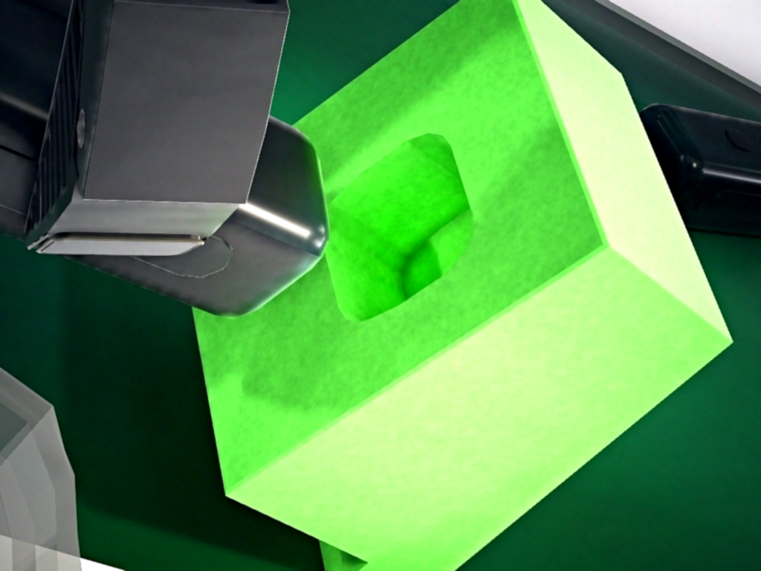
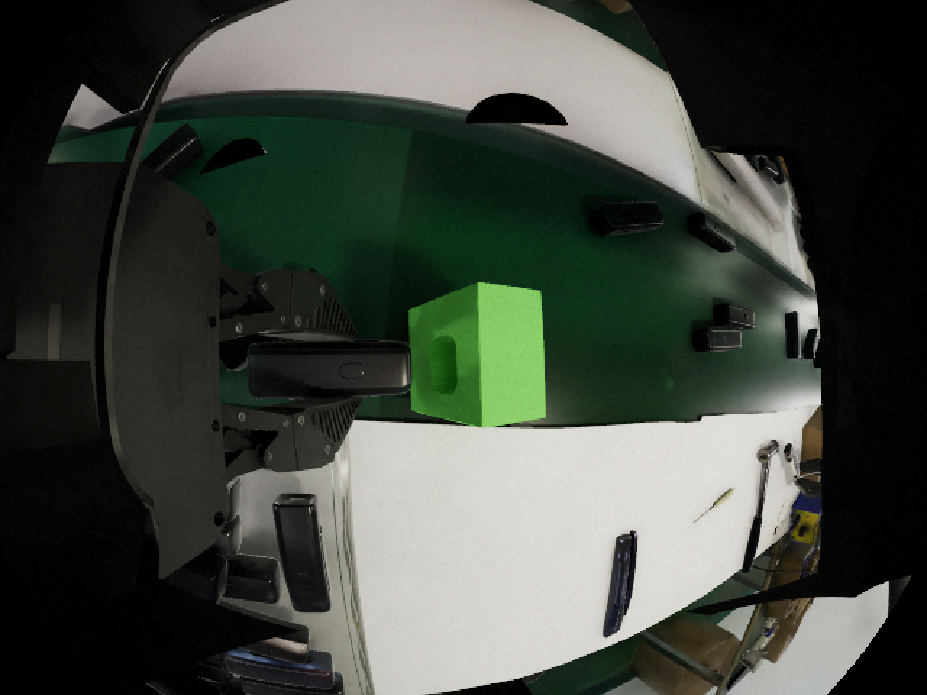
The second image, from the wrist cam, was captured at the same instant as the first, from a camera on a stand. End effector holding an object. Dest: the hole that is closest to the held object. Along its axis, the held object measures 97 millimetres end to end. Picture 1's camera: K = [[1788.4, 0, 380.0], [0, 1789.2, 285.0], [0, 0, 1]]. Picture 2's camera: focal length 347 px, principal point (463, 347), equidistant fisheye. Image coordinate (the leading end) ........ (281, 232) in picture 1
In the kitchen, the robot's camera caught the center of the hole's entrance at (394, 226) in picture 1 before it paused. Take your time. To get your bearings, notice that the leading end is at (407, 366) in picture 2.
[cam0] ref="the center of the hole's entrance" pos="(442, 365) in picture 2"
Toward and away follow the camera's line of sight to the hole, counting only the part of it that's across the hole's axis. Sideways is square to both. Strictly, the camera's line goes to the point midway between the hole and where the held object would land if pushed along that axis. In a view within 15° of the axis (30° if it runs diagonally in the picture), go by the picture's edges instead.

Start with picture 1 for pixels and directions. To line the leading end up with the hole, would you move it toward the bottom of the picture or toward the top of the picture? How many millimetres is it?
13 mm up

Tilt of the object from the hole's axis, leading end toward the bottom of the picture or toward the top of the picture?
Up

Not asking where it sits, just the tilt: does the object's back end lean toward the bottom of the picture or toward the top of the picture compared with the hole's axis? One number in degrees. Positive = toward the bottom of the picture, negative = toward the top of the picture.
+7.6

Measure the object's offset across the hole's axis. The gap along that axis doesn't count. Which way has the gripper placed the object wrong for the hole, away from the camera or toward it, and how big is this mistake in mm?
Away from the camera, 8 mm.

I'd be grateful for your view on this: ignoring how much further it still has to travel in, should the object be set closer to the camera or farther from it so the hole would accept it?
closer

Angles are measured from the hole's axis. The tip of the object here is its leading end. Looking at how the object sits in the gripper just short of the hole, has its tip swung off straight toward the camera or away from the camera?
Its tip has swung 4.2° toward the camera.

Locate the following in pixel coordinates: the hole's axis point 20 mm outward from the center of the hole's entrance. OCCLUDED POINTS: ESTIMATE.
(329, 182)

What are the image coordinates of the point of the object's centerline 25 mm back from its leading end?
(178, 188)

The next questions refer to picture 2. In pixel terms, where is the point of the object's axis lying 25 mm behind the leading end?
(368, 367)

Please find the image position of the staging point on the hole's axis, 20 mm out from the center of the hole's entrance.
(412, 365)

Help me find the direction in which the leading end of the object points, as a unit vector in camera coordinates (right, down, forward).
[0.92, -0.01, 0.39]

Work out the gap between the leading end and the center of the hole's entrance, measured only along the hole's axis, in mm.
17

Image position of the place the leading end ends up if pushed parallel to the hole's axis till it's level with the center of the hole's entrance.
(431, 365)

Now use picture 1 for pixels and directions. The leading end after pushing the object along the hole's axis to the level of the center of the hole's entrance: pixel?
(336, 267)
